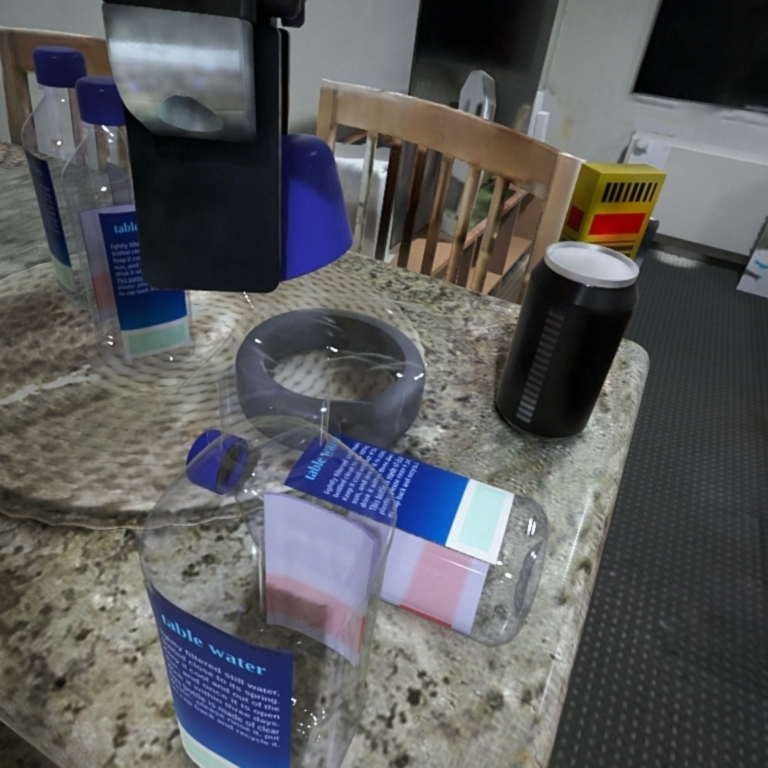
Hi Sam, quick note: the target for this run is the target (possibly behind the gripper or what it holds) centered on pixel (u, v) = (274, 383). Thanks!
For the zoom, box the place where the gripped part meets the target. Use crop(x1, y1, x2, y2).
crop(110, 150, 460, 500)
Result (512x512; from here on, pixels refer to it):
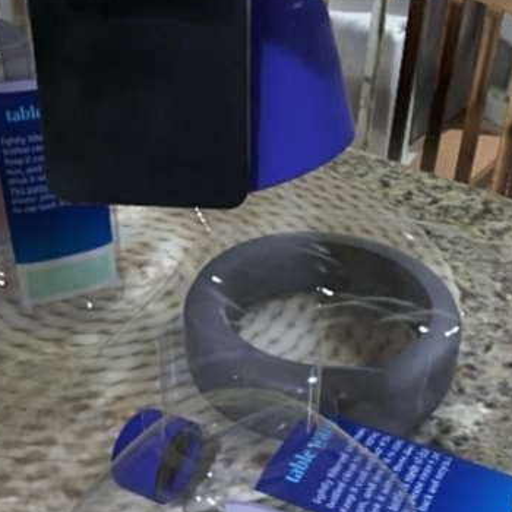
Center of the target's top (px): (241, 341)
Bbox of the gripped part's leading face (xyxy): [124, 118, 356, 205]
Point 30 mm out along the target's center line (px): (240, 163)
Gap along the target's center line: 32 mm
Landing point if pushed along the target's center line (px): (242, 347)
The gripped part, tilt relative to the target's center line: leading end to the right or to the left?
Right
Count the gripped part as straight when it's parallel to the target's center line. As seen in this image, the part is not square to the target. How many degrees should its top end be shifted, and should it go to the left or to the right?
15 degrees, to the right
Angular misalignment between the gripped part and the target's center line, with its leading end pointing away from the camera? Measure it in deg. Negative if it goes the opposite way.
-8
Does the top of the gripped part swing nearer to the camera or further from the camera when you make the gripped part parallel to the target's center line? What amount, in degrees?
8 degrees nearer
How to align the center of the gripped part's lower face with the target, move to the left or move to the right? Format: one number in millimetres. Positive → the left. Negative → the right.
0
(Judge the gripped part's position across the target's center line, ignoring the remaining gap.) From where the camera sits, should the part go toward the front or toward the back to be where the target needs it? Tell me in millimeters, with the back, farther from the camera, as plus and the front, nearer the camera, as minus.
+2 mm
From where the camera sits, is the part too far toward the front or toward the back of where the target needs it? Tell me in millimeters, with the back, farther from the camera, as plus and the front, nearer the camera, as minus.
-2 mm
